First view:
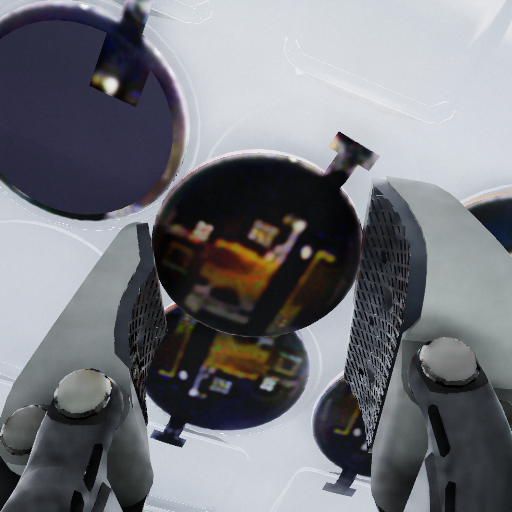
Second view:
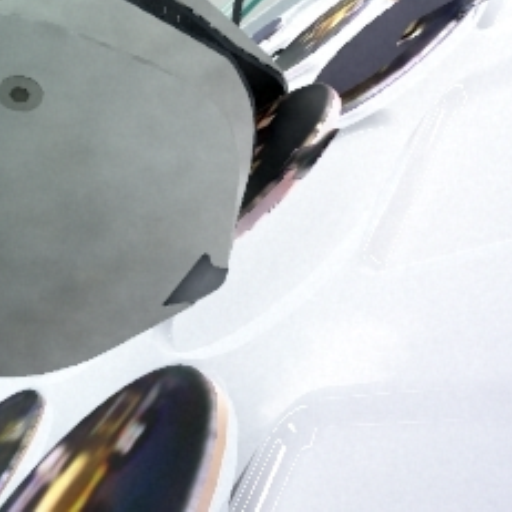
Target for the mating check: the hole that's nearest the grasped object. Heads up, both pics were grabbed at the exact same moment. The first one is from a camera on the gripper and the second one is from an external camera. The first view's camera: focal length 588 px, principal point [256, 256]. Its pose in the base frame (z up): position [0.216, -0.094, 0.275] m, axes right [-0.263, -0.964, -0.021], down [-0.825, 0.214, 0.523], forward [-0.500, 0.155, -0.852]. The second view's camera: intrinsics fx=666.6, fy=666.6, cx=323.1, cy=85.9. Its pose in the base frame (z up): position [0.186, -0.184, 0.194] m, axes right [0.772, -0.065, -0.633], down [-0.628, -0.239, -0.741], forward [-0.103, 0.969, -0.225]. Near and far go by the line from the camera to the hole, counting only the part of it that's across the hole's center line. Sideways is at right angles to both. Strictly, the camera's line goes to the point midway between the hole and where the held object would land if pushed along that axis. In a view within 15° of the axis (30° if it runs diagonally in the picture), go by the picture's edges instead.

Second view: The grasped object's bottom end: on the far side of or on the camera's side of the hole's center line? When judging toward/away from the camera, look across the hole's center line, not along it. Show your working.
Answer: The second view: leading end at [239, 183], hole at [278, 214]
The first view: leading end at [257, 247], hole at [310, 204]
Let g be the gap along the axis, d the offset away from the second view's camera, and s the offset to the right in the second view
s ≈ -1.1 mm
In the second view it looks 8.6 mm out along the axis: 0.95 g + 0.32 d = 8.6
In the first view it looks -12.6 mm across the axis (right is positive): -0.92 d - 0.39 s = -12.6
Solving: g = 4.3 mm, d = 14.2 mm
Answer: far side
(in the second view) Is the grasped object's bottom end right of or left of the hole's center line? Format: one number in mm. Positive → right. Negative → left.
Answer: -1.1
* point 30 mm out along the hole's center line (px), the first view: [319, 281]
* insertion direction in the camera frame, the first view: [0.02, -0.52, 0.85]
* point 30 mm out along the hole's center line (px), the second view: [144, 70]
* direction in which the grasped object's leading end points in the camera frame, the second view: [0.63, 0.74, 0.25]
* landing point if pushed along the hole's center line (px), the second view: [255, 200]
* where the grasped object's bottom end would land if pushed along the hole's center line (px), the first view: [257, 237]
